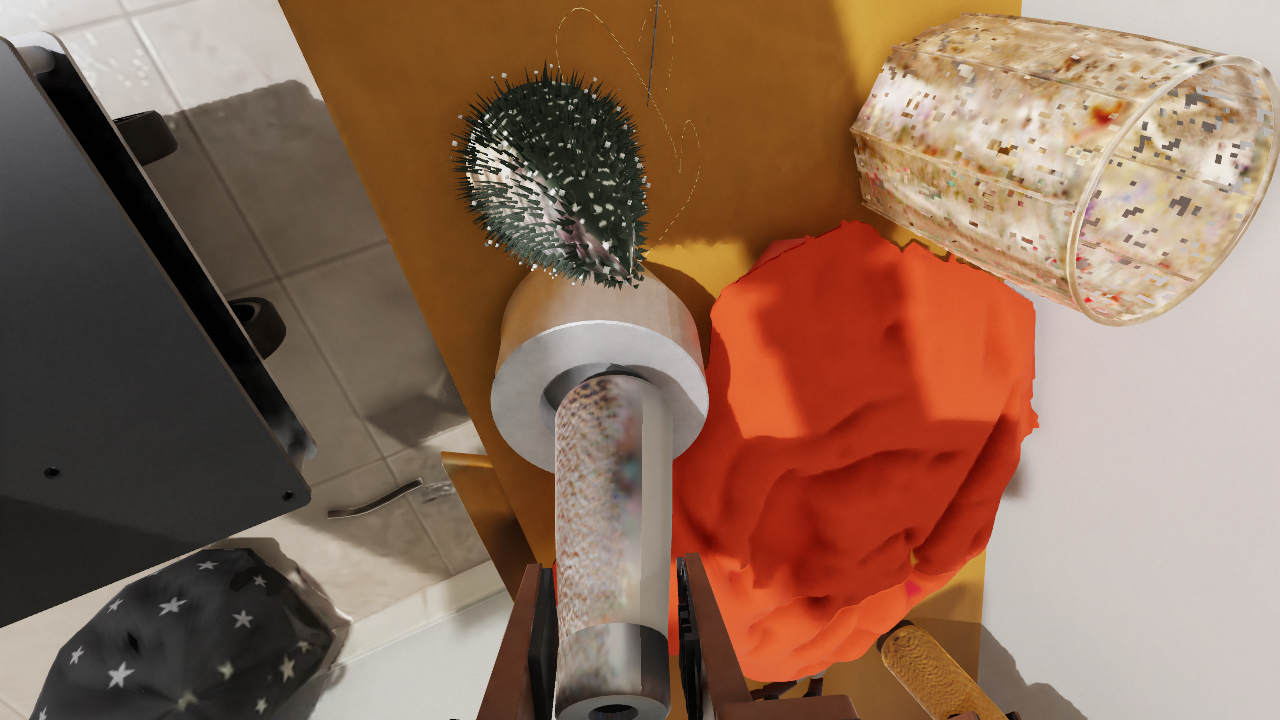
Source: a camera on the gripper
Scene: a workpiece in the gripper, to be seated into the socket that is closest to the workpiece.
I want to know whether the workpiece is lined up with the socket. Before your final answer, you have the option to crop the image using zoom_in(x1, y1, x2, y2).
zoom_in(280, 40, 960, 720)
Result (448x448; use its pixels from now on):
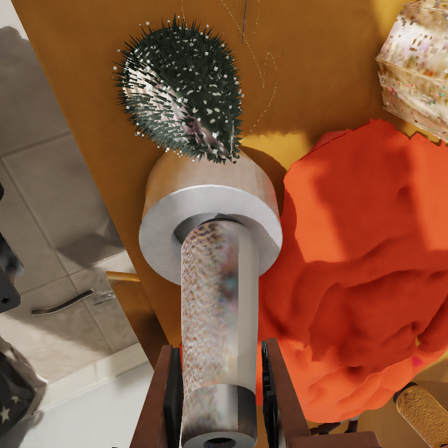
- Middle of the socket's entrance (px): [211, 243]
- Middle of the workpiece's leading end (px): [220, 237]
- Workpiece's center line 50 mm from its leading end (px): [220, 311]
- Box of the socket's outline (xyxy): [170, 212, 251, 271]
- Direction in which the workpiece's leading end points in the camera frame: [-0.03, -0.68, 0.73]
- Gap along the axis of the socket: 5.3 mm
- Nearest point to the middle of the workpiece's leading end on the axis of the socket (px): [211, 249]
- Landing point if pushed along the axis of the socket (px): [220, 230]
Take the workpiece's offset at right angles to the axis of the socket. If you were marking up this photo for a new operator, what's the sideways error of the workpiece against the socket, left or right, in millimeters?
Right, 5.2 mm
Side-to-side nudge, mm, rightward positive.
-5.2 mm
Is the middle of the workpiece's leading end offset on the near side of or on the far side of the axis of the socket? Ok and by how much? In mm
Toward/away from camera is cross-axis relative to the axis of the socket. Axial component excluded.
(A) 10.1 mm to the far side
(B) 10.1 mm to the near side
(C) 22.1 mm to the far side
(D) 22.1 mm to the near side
B
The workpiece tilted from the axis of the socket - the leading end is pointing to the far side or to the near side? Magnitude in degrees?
Near side, 4 degrees
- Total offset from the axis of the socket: 11.3 mm
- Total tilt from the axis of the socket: 4 degrees
